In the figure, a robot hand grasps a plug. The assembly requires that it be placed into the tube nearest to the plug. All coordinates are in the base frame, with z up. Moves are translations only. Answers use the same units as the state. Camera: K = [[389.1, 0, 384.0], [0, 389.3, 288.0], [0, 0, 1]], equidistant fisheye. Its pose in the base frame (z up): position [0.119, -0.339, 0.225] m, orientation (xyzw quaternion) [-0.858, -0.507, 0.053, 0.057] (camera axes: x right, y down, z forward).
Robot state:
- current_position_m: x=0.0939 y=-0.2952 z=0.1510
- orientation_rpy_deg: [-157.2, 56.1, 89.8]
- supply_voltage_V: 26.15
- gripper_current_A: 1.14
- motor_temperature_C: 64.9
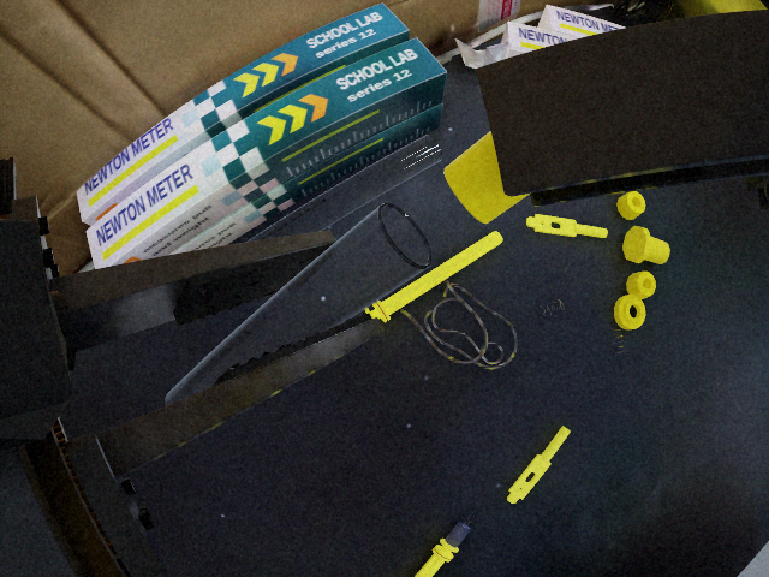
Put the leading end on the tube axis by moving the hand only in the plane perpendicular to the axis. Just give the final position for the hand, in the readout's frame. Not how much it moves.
x=0.0939 y=-0.2968 z=0.1534
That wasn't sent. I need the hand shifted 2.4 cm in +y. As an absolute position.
x=0.0939 y=-0.2712 z=0.1510
